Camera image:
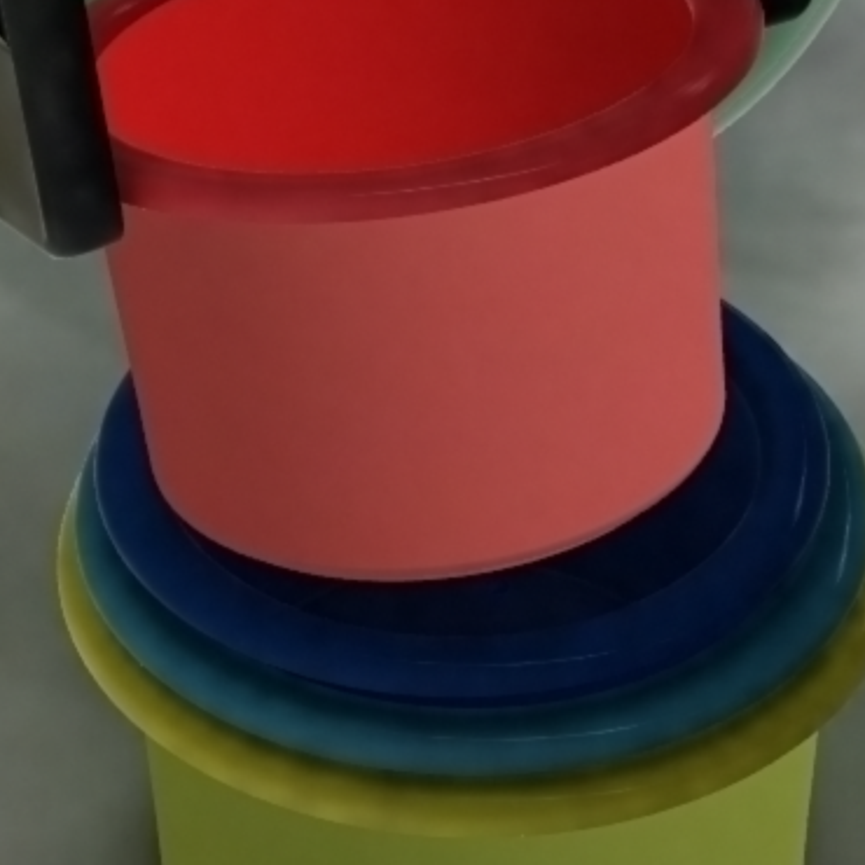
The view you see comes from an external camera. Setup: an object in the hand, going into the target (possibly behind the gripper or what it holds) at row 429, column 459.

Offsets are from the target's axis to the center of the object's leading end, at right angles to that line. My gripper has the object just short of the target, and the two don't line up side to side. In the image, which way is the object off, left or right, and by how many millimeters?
Left, 2.1 mm

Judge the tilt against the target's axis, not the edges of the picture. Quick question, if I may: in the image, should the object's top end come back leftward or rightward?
It should come back 6° rightward.

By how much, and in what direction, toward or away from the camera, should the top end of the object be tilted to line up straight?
8° toward the camera

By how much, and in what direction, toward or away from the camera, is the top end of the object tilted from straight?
8° away from the camera

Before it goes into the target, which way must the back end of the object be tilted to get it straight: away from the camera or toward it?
The back end must be tilted 8° toward the camera.

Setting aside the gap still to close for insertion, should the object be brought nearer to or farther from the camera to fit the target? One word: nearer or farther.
farther

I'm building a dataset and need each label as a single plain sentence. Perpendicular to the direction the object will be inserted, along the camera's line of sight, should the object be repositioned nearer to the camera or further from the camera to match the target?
It should be repositioned further from the camera.
